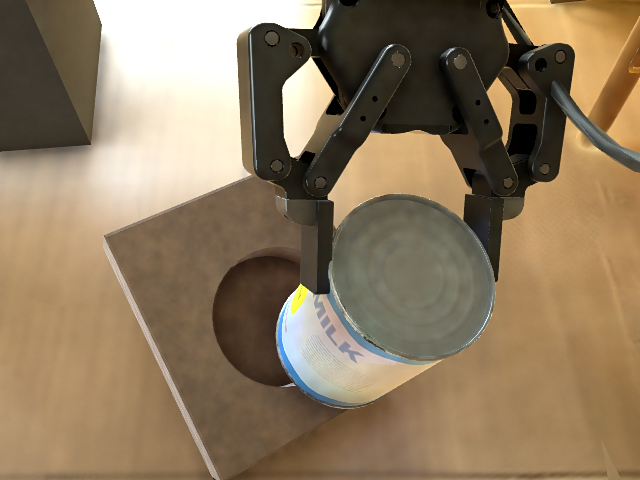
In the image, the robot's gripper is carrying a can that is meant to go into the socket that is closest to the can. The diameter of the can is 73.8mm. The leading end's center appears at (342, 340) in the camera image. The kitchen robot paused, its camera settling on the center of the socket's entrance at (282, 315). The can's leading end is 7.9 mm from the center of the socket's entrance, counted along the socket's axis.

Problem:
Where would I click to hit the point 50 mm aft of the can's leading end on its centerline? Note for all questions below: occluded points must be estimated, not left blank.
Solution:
(373, 311)

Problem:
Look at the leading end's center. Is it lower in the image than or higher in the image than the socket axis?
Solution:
Lower

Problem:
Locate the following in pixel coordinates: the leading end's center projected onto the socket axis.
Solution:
(286, 313)

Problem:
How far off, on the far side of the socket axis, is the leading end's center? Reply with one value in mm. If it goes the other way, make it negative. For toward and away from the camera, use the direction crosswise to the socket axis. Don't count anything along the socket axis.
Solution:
25.9

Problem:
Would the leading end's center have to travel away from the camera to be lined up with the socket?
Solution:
No

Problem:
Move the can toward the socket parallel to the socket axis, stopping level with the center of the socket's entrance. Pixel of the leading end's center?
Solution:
(337, 341)

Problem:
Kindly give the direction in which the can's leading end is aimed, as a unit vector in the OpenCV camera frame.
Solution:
[-0.27, 0.41, 0.87]

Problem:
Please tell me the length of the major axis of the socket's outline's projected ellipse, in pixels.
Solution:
140 px

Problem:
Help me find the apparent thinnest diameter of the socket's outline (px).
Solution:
134 px

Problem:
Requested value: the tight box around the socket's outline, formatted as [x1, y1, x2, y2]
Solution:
[212, 246, 347, 386]

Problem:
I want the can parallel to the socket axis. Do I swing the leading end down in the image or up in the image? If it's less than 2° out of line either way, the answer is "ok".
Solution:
Up

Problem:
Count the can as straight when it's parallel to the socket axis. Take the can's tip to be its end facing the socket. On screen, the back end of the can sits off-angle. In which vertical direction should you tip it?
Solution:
Down
